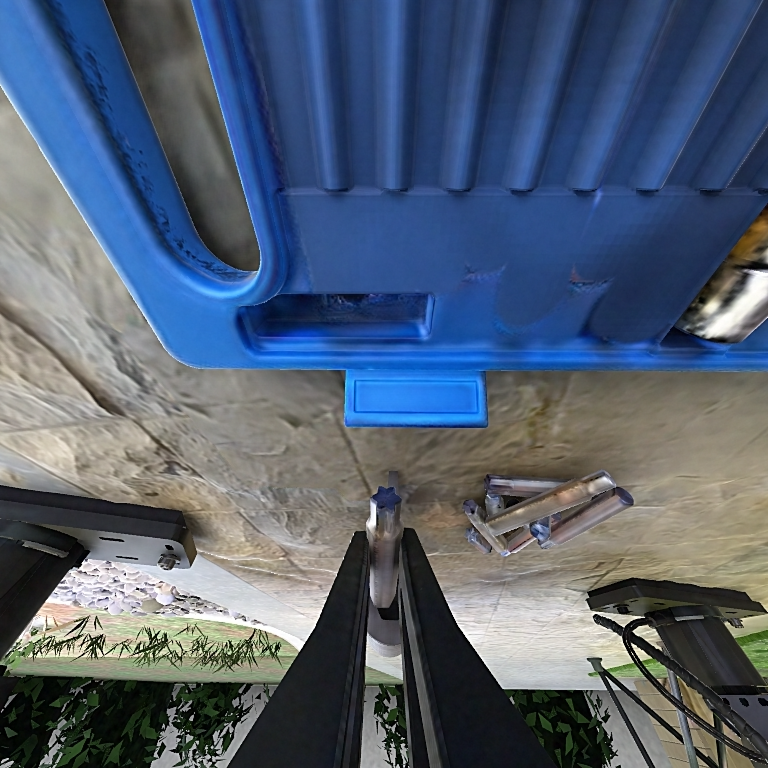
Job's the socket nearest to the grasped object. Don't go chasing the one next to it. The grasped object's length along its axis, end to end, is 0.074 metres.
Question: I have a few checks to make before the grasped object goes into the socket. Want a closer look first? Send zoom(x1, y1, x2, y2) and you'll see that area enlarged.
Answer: zoom(330, 530, 440, 640)
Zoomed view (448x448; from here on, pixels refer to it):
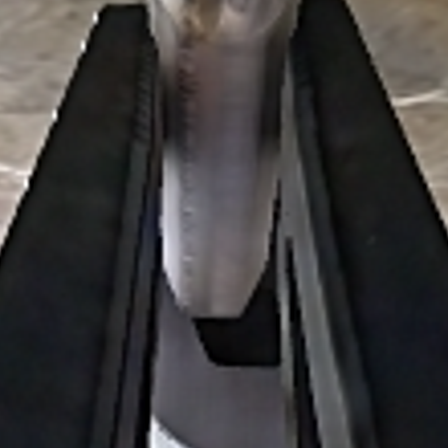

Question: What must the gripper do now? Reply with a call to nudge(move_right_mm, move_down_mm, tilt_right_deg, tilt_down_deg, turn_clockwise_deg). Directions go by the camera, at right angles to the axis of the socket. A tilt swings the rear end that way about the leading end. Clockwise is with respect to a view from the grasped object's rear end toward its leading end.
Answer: nudge(3.4, 2.1, -1, 4, 0)
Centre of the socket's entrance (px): (246, 289)
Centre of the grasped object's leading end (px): (213, 261)
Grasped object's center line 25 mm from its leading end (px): (217, 168)
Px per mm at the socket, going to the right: 9.7
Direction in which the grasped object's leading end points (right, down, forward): [-0.02, 0.80, 0.60]
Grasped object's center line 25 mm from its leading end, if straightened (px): (212, 189)
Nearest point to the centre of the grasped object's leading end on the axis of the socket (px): (246, 286)
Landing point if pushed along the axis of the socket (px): (213, 264)
